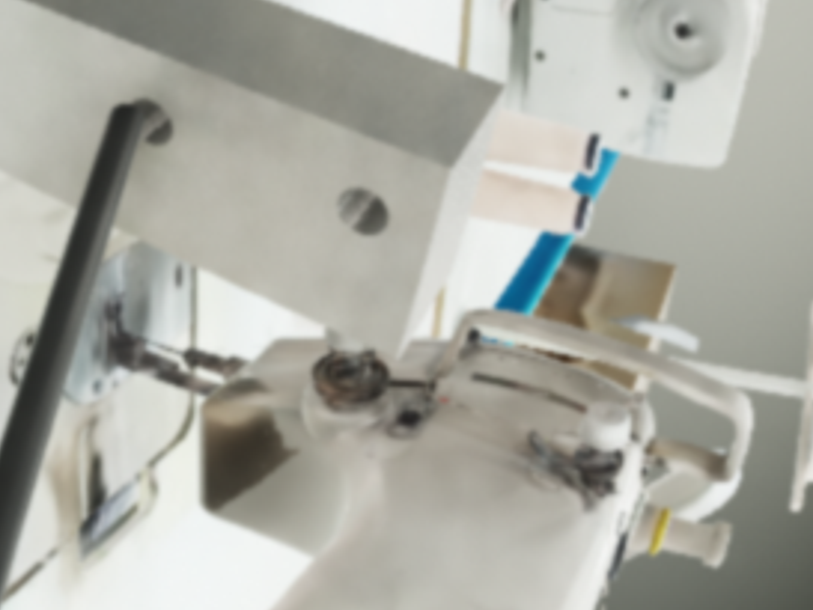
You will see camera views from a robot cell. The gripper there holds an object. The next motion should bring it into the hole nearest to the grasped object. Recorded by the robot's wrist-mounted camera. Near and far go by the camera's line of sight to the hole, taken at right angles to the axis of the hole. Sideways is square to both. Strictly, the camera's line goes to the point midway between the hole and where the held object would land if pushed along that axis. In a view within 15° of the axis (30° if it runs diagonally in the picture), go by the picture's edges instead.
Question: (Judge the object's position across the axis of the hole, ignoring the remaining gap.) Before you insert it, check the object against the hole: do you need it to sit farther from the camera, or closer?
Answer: Closer

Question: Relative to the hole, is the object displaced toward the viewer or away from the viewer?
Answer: Away from the viewer

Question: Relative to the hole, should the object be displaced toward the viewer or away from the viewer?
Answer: Toward the viewer

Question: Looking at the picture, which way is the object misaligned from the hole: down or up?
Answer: Up

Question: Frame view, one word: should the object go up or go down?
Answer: down

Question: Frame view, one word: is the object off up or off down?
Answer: up

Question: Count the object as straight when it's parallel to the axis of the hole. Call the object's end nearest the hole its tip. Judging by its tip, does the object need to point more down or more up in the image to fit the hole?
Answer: down

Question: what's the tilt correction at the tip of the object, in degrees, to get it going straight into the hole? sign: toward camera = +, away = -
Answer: +10°
